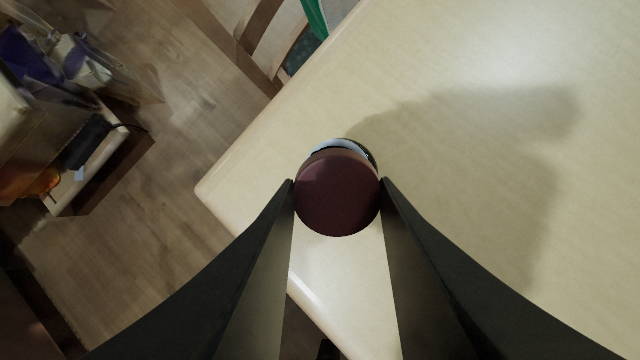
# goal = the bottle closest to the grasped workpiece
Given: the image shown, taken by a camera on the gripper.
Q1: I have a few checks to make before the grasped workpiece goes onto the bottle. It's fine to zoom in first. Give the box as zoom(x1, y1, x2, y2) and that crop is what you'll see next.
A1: zoom(230, 110, 400, 280)
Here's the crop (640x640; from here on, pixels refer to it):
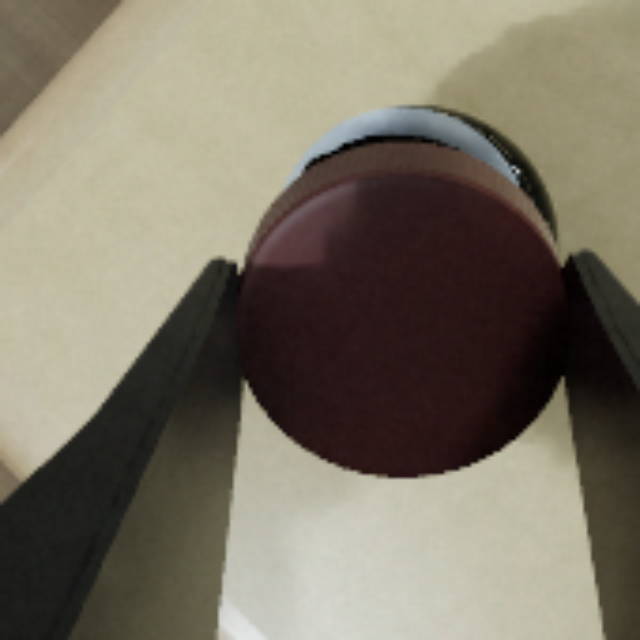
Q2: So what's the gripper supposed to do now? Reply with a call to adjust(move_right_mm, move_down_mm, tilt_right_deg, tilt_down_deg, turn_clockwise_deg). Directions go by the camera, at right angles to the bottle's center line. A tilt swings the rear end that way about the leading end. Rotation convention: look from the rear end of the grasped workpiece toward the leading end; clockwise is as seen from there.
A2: adjust(-1.8, -9.3, -6, -25, 0)
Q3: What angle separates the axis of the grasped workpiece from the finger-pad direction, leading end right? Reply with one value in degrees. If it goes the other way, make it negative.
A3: 0
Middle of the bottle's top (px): [398, 233]
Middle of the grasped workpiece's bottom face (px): [400, 296]
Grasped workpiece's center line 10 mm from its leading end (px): [401, 330]
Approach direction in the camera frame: [0.16, 0.06, 0.98]
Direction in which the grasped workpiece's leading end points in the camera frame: [0.05, -0.36, 0.93]
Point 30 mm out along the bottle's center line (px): [369, 209]
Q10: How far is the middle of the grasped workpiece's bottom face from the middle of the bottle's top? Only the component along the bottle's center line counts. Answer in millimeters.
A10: Hard to tell when looking along the axis: about 1 to 17 mm. A side view would help.
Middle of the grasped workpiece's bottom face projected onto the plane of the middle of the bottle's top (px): [411, 299]
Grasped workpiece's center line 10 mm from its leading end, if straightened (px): [392, 294]
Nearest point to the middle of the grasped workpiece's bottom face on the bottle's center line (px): [386, 223]
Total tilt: 26 degrees
